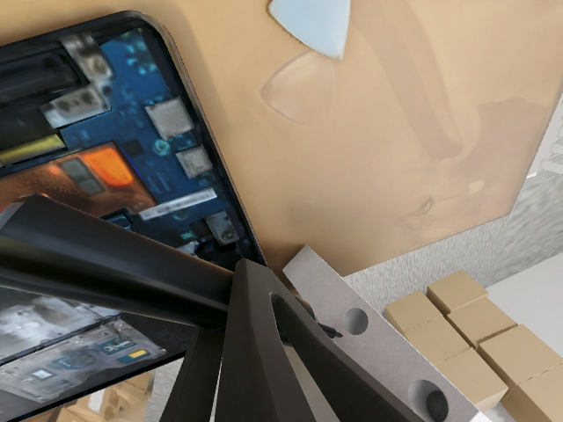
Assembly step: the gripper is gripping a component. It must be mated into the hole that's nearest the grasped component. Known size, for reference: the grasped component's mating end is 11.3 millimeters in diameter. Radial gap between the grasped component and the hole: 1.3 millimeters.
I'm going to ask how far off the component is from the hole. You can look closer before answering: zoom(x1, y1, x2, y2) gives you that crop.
zoom(290, 280, 390, 380)
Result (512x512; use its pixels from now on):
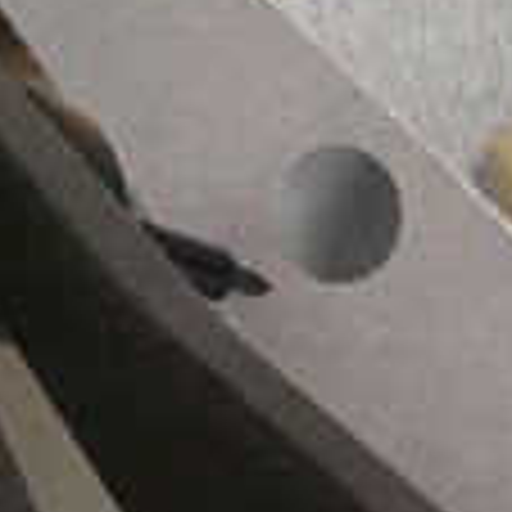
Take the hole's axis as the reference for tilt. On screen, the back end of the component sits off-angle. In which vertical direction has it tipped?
Down
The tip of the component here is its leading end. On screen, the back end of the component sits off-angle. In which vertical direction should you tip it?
Up
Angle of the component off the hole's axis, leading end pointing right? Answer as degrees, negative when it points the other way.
6
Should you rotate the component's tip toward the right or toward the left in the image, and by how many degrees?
Toward the left, 6°
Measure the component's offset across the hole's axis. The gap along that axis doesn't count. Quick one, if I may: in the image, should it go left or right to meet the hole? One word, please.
right
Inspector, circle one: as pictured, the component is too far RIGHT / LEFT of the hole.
Left
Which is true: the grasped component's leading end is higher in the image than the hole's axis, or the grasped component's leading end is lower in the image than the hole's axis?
Lower
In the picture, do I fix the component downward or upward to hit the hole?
Fix it upward in the picture.
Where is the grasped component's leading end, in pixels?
[268, 288]
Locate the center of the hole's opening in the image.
[336, 211]
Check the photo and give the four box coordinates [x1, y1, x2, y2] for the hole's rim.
[273, 144, 402, 284]
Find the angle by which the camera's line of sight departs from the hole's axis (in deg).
27
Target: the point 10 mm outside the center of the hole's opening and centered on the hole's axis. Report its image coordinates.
[294, 180]
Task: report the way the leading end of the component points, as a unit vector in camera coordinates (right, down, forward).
[0.66, 0.47, 0.59]
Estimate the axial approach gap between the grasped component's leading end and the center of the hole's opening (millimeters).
4
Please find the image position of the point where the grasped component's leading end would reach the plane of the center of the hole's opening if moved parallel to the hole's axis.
[284, 298]
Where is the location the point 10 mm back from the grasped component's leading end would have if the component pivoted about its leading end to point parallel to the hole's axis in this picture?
[221, 259]
